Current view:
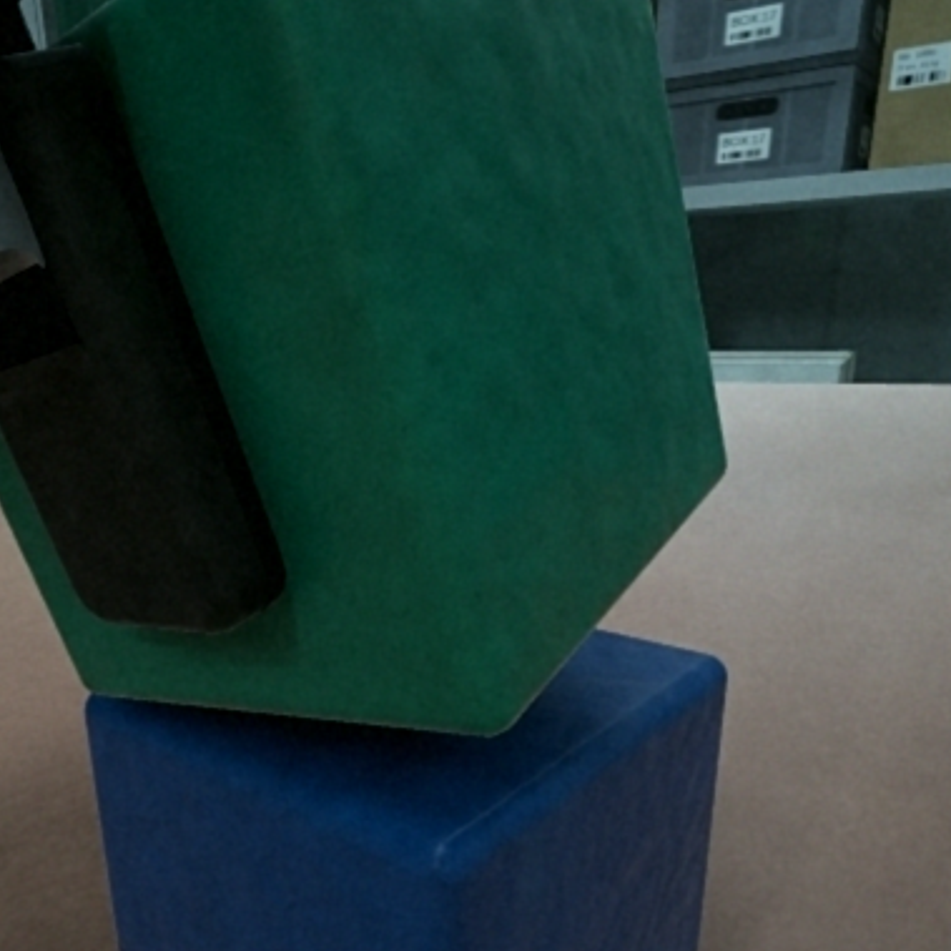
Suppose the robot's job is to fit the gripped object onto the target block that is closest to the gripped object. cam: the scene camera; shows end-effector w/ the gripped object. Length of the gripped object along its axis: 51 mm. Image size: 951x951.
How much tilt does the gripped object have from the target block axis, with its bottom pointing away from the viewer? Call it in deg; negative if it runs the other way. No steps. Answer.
3

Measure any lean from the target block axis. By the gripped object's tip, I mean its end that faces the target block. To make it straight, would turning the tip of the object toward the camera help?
Yes

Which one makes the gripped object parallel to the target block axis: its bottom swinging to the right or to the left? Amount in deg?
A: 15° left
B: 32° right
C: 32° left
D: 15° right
A

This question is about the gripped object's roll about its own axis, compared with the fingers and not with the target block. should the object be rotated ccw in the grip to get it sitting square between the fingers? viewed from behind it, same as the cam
no

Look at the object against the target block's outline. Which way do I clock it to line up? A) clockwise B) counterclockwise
A

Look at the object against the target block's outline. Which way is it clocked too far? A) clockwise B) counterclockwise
B

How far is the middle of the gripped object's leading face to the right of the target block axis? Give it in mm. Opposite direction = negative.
0

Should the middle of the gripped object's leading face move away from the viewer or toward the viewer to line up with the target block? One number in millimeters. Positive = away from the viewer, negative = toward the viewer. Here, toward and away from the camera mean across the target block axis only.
1

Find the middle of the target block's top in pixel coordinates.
(404, 671)

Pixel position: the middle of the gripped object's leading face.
(405, 590)

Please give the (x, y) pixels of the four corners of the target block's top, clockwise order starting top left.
(75, 689), (382, 574), (734, 653), (448, 862)

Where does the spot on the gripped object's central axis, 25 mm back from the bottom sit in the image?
(330, 348)

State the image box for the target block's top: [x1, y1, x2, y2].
[75, 574, 734, 862]

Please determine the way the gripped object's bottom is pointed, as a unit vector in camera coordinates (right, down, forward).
[0.31, 0.88, 0.35]

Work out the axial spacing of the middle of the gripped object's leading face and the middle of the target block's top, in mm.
9 mm

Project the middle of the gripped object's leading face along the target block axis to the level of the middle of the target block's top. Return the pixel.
(407, 673)

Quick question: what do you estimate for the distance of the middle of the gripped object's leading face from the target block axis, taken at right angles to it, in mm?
1 mm
